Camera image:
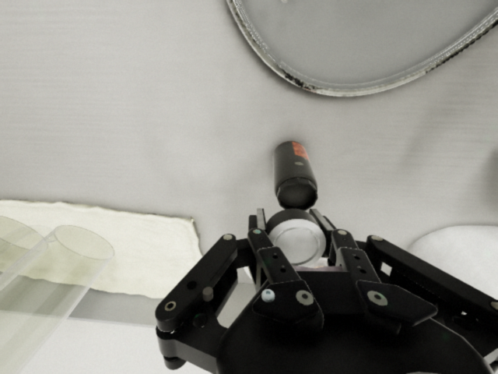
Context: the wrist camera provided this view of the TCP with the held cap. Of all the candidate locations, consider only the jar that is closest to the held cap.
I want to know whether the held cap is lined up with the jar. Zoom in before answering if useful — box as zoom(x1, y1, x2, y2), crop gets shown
zoom(220, 140, 350, 270)
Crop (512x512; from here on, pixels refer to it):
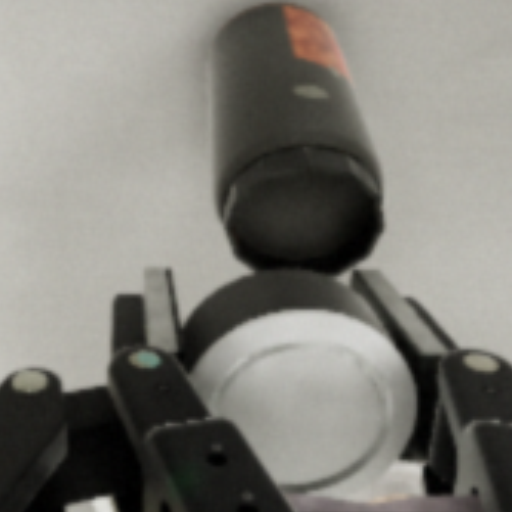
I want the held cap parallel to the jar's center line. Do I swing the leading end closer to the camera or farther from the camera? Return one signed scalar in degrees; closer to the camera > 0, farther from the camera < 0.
+15.4
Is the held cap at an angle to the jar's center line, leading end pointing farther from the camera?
Yes
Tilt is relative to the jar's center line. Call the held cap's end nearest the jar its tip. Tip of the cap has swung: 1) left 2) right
1
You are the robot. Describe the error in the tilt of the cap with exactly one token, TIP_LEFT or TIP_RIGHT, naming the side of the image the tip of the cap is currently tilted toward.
TIP_LEFT
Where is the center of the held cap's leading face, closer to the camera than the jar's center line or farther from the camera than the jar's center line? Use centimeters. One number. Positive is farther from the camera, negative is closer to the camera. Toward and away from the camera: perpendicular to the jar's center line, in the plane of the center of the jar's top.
+0.29
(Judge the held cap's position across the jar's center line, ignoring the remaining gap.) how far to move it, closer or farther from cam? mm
closer, 2.9 mm
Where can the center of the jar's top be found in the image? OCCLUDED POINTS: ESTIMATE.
(303, 228)
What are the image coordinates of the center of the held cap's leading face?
(277, 362)
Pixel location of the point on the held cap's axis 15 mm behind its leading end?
(295, 412)
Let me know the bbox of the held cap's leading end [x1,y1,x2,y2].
[172, 268, 384, 448]
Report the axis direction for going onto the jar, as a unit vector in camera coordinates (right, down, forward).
[0.08, -0.60, 0.79]
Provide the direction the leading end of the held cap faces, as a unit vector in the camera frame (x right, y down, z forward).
[0.00, -0.35, 0.94]
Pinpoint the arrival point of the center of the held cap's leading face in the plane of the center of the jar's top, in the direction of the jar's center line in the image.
(263, 243)
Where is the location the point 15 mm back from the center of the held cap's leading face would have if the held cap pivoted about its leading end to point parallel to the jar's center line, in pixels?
(285, 429)
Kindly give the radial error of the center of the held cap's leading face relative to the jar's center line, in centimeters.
1.00 cm
